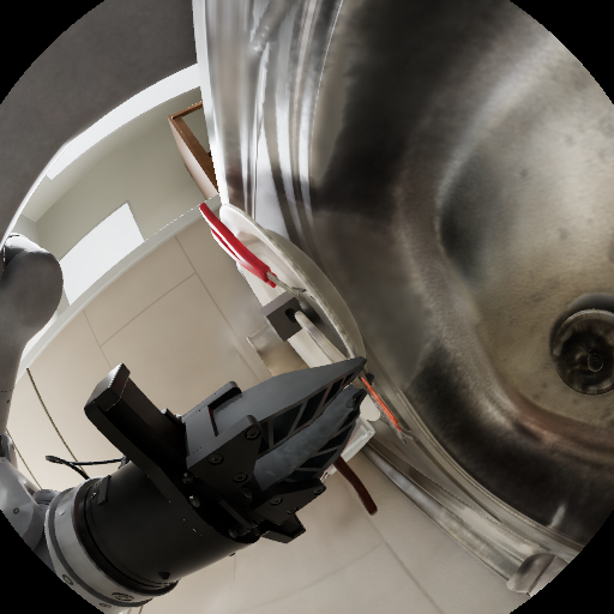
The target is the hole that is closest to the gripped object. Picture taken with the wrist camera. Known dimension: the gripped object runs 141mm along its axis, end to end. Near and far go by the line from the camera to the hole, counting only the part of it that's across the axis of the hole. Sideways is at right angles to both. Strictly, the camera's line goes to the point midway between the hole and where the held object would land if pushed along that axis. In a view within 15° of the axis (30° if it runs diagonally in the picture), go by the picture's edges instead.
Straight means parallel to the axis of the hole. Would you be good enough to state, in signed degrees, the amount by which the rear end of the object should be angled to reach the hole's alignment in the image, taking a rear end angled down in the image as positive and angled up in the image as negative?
-8.1°
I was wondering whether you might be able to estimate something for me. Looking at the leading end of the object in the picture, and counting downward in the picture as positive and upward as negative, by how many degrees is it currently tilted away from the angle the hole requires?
-8.1°
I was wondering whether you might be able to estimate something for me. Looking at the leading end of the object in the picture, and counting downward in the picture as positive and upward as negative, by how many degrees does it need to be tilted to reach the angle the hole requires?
+8.1°
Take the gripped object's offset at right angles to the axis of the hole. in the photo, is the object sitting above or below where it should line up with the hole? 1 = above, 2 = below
1
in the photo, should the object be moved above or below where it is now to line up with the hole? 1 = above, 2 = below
2
